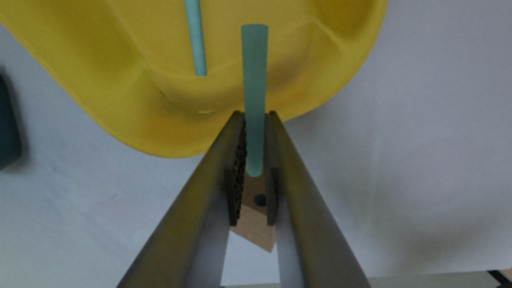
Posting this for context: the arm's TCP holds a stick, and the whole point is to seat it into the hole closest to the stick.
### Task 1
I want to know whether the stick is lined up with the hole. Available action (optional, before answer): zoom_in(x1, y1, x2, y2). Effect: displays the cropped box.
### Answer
zoom_in(190, 110, 340, 260)
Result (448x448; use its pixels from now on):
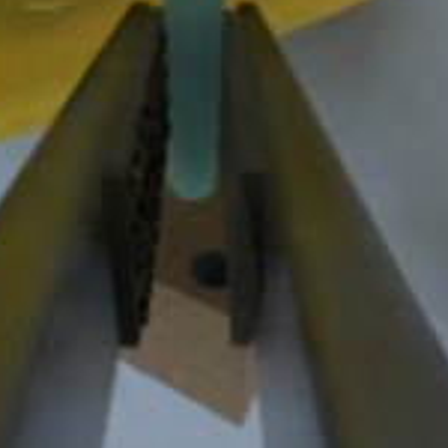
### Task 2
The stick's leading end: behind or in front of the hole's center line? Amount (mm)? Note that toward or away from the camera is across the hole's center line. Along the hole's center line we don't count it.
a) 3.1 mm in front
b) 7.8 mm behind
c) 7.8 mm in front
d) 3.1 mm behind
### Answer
c
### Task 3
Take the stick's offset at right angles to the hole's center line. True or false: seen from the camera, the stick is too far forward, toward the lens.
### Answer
True
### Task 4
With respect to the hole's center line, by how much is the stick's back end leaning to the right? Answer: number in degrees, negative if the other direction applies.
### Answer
-1
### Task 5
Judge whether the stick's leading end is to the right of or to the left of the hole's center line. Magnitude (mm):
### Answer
5.7 mm left
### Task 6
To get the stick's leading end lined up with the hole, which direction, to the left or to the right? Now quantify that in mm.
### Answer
5.7 mm right
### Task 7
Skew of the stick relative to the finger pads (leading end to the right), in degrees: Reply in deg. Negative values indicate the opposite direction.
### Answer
0
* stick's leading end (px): (193, 186)
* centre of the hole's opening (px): (216, 269)
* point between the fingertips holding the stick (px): (193, 69)
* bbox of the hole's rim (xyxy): [194, 253, 237, 286]
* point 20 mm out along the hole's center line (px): (219, 206)
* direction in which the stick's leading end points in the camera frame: [0.00, 0.87, 0.49]
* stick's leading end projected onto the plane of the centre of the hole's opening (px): (192, 293)
